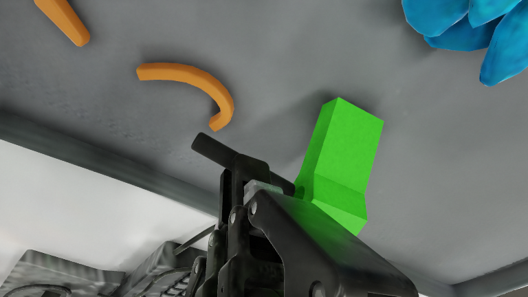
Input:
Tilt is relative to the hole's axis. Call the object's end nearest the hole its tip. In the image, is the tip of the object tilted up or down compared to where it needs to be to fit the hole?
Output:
down
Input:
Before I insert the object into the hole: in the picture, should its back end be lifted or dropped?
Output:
Dropped
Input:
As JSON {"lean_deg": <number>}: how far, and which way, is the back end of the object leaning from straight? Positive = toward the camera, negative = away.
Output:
{"lean_deg": -2.4}
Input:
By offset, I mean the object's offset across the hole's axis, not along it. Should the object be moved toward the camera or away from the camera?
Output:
toward the camera
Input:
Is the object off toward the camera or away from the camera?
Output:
away from the camera
